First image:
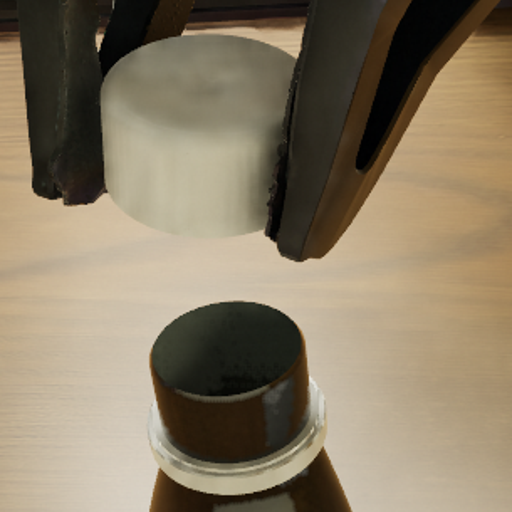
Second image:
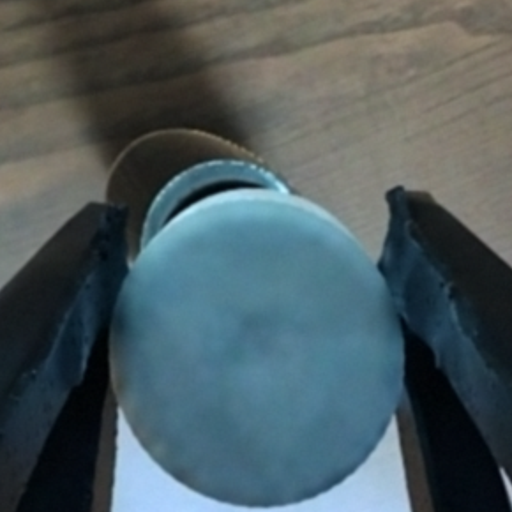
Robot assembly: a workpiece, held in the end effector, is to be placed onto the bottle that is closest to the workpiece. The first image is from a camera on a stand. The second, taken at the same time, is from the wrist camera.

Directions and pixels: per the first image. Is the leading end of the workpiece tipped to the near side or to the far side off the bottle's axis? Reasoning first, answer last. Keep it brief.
Leading end at (210, 175)
10 mm back along its center line: (209, 116)
If it were straight, that would be at (201, 114)
The difference has a component of 2.6 px to the near side
At about 3.35 px/mm, that's 2.6 / 3.35 = 0.8 mm
Its back end leans asin(0.8 / 10) = 5° that way, so its leading end points to the far side
So: far side

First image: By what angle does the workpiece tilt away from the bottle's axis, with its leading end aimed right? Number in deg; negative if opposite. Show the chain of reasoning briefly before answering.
Leading end at (210, 175)
10 mm back along its center line: (209, 116)
If it were straight, that would be at (201, 114)
The difference has a component of 7.4 px right
At about 7.14 px/mm, that's 7.4 / 7.14 = 1.0 mm
Its back end leans asin(1.0 / 10) = 6° that way, so its leading end points left
So: -6

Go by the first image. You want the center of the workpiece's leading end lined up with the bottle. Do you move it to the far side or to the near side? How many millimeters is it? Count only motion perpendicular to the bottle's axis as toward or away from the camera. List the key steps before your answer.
Leading end at (210, 175), bottle at (226, 346)
Gap along the axis ≈ 30.4 mm
Pushed straight on, it lands at (233, 338)
Its miss has a component of 7.0 px to the far side
Scale that way ≈ 3.9 px/mm
Offset = 7.0 / 3.9 = 1.8 mm
So: near side, 1.8 mm

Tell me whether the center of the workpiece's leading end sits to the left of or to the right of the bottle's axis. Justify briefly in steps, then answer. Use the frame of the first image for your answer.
Leading end at (210, 175), bottle at (226, 346)
Gap along the axis ≈ 30.4 mm
Pushed straight on, it lands at (233, 338)
Its miss has a component of 7.9 px right
Scale that way ≈ 6.28 px/mm
Offset = 7.9 / 6.28 = 1.3 mm
So: right
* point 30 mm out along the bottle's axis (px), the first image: (203, 185)
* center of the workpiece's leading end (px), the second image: (256, 318)
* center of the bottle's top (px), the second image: (233, 260)
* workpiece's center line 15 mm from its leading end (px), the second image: (254, 351)
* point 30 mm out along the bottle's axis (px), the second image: (256, 299)
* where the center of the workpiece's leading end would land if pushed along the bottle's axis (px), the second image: (233, 274)

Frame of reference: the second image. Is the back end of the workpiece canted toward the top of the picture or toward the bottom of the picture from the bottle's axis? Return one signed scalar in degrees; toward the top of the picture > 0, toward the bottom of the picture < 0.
+1
